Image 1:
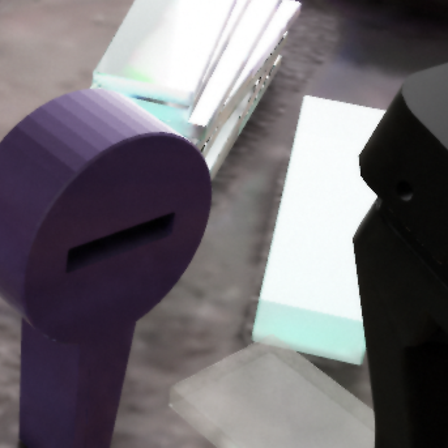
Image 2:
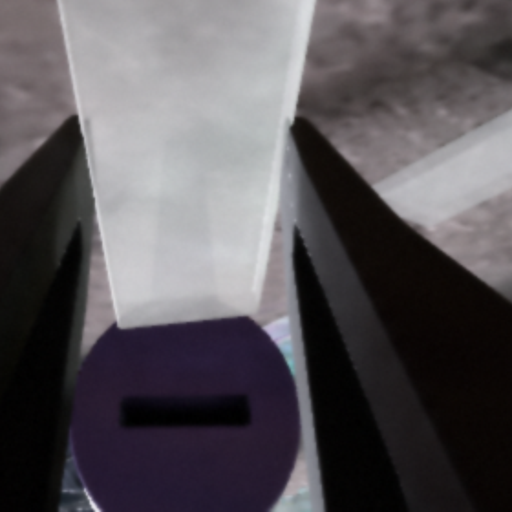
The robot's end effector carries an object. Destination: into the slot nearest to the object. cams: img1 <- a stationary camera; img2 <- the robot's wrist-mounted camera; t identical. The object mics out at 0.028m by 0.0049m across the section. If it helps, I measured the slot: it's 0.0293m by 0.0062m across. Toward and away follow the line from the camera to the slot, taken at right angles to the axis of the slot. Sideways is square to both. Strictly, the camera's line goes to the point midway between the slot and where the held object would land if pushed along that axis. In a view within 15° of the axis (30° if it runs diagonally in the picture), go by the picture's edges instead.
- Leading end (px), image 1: (220, 367)
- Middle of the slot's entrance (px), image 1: (121, 242)
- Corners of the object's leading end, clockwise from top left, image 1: (168, 386), (272, 331), (270, 350), (167, 405)
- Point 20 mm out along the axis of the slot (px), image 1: (182, 290)
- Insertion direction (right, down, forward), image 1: [-0.59, -0.45, 0.67]
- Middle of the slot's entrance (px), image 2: (185, 410)
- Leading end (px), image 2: (187, 310)
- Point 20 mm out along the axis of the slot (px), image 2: (185, 383)
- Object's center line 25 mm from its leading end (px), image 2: (187, 259)
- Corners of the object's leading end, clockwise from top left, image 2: (117, 304), (254, 290), (258, 315), (118, 330)
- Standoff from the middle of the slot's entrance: 34.3 mm
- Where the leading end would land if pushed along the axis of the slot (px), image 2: (186, 364)
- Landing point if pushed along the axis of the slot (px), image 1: (114, 279)

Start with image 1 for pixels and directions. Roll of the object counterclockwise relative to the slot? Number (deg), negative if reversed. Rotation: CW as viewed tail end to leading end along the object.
+5

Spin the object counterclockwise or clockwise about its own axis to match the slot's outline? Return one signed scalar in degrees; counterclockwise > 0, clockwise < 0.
-5

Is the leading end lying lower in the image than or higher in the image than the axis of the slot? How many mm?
7.2 mm lower

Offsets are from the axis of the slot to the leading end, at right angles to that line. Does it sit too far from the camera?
Yes.

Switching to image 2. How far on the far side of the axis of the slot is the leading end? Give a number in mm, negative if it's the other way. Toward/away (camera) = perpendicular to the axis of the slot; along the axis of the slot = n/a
+9.8

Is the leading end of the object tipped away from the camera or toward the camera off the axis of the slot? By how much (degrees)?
0°

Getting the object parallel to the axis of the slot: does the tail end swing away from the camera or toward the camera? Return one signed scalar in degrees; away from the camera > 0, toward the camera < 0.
0
